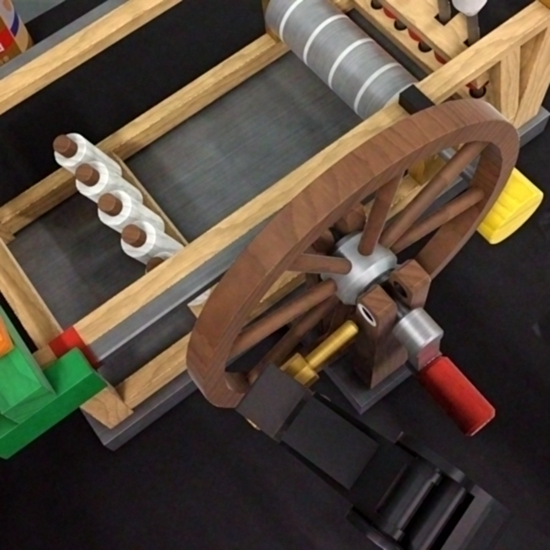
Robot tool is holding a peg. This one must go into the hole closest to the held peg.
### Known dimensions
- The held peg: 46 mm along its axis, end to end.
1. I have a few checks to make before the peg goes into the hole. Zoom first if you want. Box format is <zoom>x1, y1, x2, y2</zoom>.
<zoom>250, 280, 380, 410</zoom>
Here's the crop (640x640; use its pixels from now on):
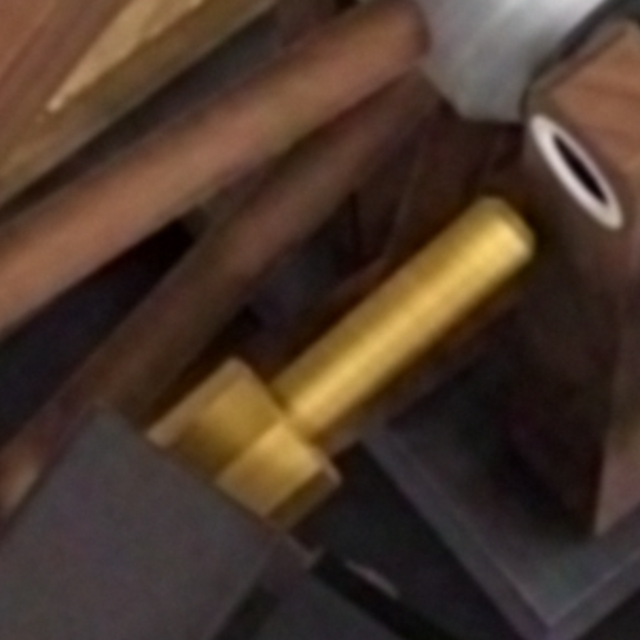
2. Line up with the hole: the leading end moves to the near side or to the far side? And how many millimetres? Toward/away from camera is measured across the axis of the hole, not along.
0 mm
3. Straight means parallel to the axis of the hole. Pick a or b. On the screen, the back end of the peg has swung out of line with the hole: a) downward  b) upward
a
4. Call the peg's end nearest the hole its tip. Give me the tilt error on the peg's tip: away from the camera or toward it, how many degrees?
Toward the camera, 9.1°
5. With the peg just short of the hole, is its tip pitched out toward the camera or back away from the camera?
Out toward the camera
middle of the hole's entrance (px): (577, 171)
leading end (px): (517, 218)
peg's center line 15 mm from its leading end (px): (346, 368)
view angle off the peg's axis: 87.8°
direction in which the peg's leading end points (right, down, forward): [0.75, -0.66, 0.00]
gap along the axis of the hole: 5 mm
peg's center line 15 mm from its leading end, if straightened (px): (338, 356)
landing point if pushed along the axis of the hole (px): (578, 171)
